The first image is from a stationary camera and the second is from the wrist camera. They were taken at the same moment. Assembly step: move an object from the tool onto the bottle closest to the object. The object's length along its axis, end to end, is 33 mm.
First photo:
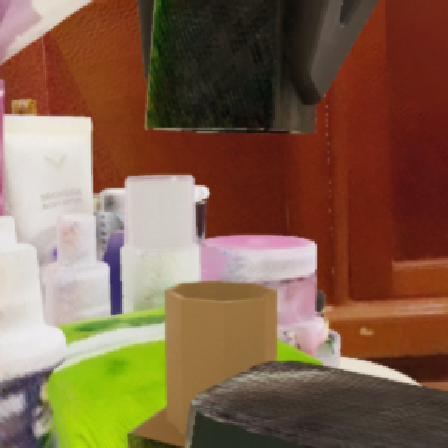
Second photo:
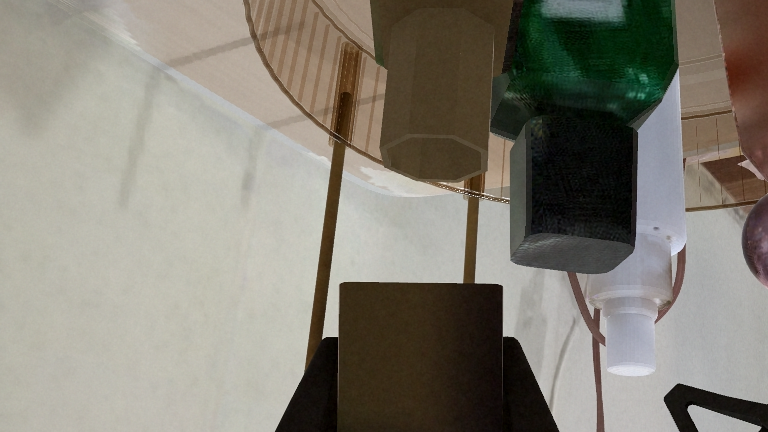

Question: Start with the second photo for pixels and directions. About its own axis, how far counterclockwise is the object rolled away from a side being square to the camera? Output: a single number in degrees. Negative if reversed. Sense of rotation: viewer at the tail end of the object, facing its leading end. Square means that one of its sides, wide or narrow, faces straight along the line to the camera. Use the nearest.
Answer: 0
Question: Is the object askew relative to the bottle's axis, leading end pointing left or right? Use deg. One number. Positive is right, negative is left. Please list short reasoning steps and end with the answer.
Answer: Leading end at x=420, y=310
20 mm back along its center line: x=419, y=421
If it were straight, that would be at x=411, y=421
The difference has a component of 7.8 px right
At about 5.78 px/mm, that's 7.8 / 5.78 = 1.3 mm
Its tail end leans asin(1.3 / 20) = 4° that way, so its leading end points left
Answer: -4
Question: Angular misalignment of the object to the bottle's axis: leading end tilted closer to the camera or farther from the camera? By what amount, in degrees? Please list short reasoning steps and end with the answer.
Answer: Leading end at x=420, y=310
20 mm back along its center line: x=419, y=421
If it were straight, that would be at x=411, y=421
The difference has a component of 0.3 px closer to the camera
At about 0.89 px/mm, that's 0.3 / 0.89 = 0.3 mm
Its tail end leans asin(0.3 / 20) = 1° that way, so its leading end points farther from the camera
Answer: farther, 1 degree
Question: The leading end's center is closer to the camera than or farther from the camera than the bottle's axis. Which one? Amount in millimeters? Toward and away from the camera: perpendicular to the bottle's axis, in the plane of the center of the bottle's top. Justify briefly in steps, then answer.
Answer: The second photo: leading end at x=420, y=310, bottle at x=434, y=159
The first photo: leading end at x=231, y=131, bottle at x=219, y=290
Let g be the gap along the axis, d the offset away from the second photo's camera, and s the offset to the right in the second photo
s ≈ -0.4 mm
In the second photo it looks 27.5 mm out along the axis: 0.9 g + 0.44 d = 27.5
In the first photo it looks 35.0 mm out along the axis: 0.98 g - 0.19 d - 0.08 s = 35.0
Solving: g = 34.2 mm, d = -7.5 mm
Answer: closer, 7.5 mm
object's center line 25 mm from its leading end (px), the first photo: x=240, y=11
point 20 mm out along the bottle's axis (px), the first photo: x=219, y=198
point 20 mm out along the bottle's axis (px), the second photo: x=427, y=250
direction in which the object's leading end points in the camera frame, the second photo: [0.02, -0.92, 0.40]
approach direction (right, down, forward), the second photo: [0.09, -0.92, 0.38]
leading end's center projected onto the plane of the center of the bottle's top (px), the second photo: x=433, y=143
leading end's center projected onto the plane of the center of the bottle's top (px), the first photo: x=231, y=284
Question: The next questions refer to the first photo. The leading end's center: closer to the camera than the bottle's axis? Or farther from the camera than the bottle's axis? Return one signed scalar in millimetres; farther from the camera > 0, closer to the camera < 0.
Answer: 6.9
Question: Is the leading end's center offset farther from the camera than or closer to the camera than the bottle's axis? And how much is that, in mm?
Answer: farther, 6.9 mm
